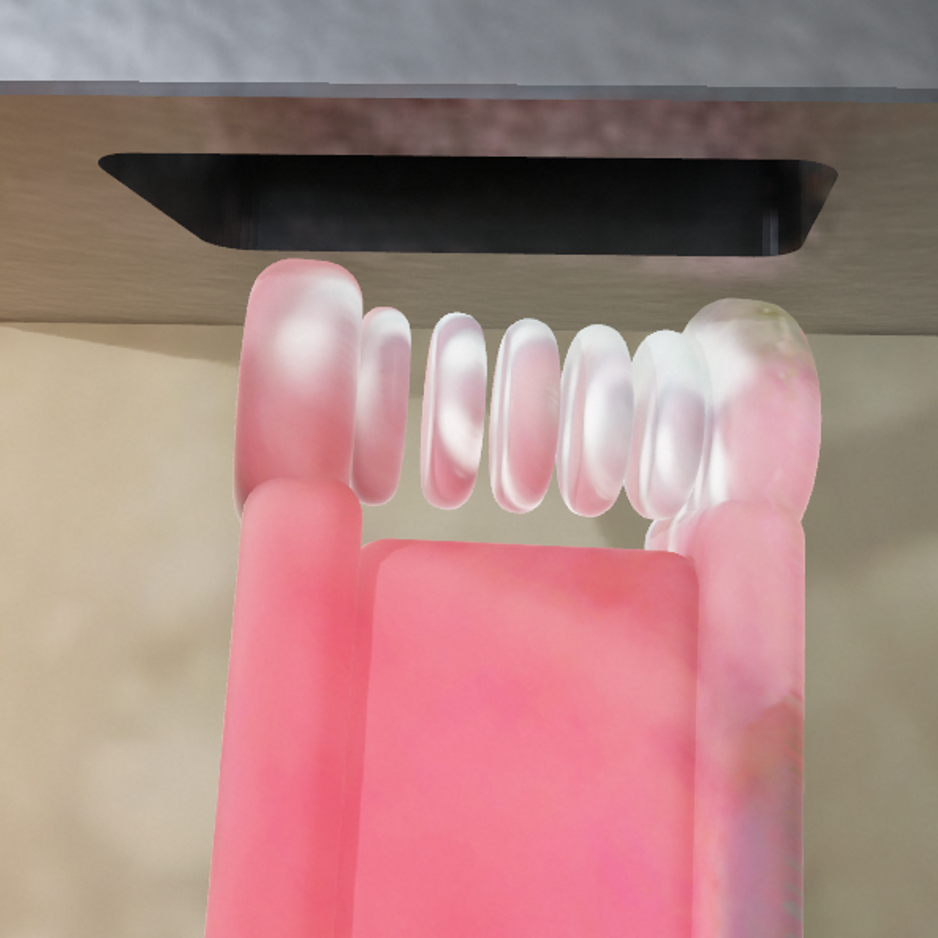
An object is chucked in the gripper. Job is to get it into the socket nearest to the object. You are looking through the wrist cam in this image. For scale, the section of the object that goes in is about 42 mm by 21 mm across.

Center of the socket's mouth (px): [484, 211]
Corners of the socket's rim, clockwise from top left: [78, 152], [846, 160], [796, 257], [215, 250]
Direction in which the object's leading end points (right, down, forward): [0.04, -0.98, 0.19]
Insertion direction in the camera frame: [0.02, -0.99, 0.16]
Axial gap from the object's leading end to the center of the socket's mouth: 0.0018 m
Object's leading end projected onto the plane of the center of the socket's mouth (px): [532, 261]
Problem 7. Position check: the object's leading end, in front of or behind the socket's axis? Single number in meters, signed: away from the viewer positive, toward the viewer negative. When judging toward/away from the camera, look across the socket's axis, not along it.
+0.0142
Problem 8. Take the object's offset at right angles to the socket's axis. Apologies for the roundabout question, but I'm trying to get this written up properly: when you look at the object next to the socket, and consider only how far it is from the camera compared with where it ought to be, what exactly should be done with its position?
Move it closer to the camera
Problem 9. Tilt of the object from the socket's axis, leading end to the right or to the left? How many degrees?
Right, 1 degree
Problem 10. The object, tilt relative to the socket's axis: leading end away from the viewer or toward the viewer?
Away
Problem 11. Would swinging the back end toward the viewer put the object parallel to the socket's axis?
No
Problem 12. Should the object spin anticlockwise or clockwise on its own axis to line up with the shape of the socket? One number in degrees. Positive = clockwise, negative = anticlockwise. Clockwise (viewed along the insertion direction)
-15
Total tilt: 2 degrees
